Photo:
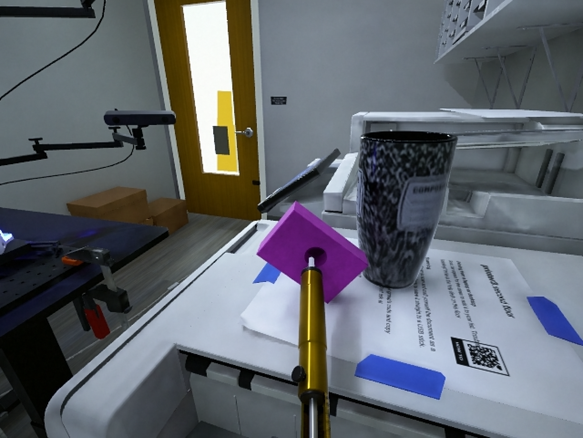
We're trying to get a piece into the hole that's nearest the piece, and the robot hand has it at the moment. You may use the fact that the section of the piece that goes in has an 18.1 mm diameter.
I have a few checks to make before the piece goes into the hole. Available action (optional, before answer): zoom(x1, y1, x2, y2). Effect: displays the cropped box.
zoom(260, 230, 360, 330)
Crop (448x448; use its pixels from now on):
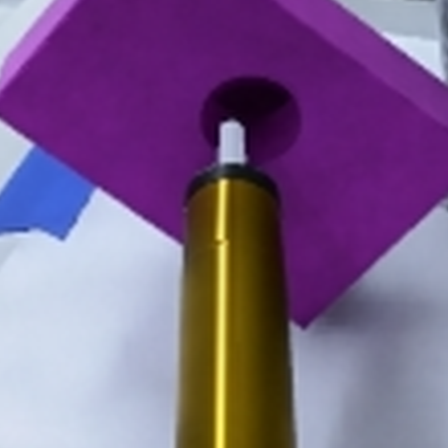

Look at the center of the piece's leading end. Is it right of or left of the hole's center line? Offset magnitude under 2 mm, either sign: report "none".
left

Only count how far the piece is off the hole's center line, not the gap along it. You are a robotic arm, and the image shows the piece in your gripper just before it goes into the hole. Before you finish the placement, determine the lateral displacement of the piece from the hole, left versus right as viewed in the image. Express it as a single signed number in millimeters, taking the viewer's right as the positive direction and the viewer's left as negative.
-4.0 mm

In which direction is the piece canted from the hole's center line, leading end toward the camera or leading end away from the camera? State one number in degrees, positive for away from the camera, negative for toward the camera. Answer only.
-10

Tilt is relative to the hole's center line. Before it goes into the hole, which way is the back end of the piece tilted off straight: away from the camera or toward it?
The back end is tilted 10° away from the camera.

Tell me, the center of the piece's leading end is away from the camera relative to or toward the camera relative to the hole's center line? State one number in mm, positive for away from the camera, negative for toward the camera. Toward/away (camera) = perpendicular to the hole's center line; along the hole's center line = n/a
0.6

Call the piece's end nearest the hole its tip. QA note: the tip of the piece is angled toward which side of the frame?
Left

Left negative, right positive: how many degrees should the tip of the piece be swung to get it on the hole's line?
2°
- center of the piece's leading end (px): [231, 129]
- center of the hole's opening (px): [250, 120]
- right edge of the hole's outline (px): [301, 122]
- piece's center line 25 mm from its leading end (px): [232, 215]
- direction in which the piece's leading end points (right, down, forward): [0.05, -0.54, 0.84]
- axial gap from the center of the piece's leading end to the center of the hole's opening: 3.1 mm
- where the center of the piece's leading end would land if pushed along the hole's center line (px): [231, 122]
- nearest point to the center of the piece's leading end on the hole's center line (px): [250, 128]
